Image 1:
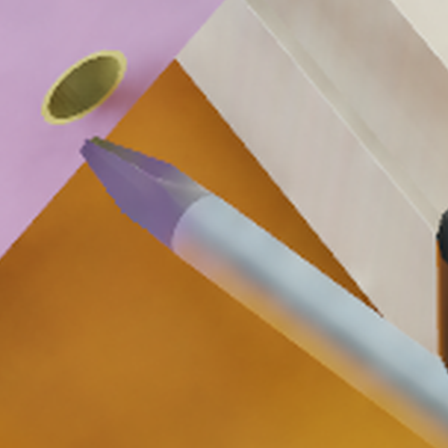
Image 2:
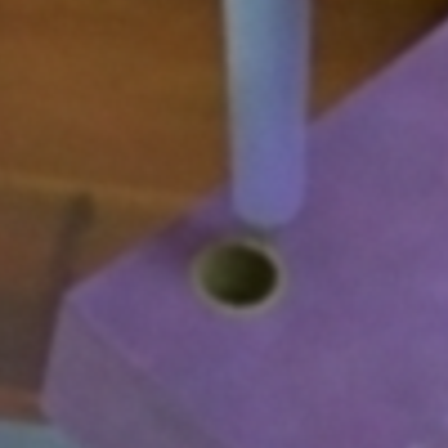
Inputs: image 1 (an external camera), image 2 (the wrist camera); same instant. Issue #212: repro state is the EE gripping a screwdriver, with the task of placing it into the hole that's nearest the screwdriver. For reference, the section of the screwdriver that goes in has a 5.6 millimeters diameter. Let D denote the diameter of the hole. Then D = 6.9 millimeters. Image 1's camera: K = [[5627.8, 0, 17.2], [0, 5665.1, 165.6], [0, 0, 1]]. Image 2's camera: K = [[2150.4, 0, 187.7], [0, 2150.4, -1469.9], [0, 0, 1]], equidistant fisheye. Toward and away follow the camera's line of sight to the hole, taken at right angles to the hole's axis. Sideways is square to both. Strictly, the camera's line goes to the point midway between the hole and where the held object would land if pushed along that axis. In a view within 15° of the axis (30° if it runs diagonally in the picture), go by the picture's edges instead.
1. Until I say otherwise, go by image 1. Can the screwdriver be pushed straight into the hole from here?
No. Tilt the screwdriver's tail end 12.2° left and 6.7° farther from the camera, pivoting on its leading end. Shift the screwdriver 3 mm right and 1 mm closer to the camera. Then push it straight in.

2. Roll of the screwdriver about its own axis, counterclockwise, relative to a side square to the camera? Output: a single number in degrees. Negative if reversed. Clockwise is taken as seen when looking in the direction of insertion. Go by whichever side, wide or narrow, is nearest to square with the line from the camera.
+27.7
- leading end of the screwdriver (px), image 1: (87, 143)
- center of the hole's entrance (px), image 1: (84, 87)
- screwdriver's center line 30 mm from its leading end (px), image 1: (349, 337)
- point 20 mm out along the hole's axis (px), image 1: (226, 262)
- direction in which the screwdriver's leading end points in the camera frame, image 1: [-0.66, -0.50, 0.56]
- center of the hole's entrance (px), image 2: (238, 275)
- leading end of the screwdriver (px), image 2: (268, 241)
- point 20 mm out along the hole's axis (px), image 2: (273, 170)
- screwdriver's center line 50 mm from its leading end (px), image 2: (268, 33)
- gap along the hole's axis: 4 mm
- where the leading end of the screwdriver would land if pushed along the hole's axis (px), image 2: (261, 259)
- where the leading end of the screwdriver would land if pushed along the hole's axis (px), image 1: (61, 112)

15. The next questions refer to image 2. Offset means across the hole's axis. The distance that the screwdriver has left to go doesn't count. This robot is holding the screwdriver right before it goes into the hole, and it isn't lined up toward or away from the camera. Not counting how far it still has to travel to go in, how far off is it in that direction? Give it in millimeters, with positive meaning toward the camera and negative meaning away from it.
-2 mm
